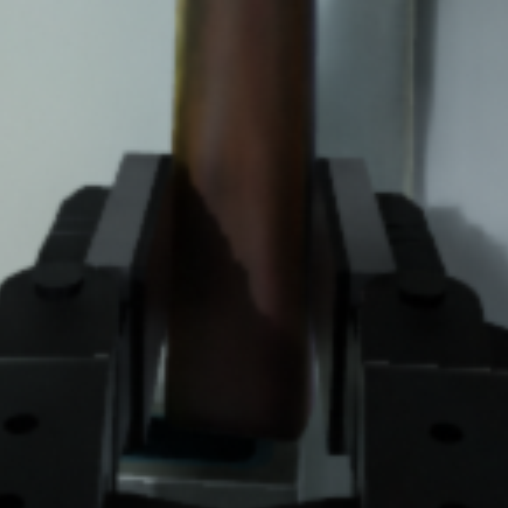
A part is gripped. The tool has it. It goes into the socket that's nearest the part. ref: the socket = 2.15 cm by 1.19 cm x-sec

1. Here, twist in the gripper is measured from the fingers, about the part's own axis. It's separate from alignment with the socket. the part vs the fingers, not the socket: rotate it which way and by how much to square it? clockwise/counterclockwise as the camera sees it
counterclockwise, 13°
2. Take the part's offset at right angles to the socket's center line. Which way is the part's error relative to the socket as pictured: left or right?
Right
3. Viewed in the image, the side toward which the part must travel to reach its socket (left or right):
Left
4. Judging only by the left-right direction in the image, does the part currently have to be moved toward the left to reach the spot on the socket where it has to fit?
Yes
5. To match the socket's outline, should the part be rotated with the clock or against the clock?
against
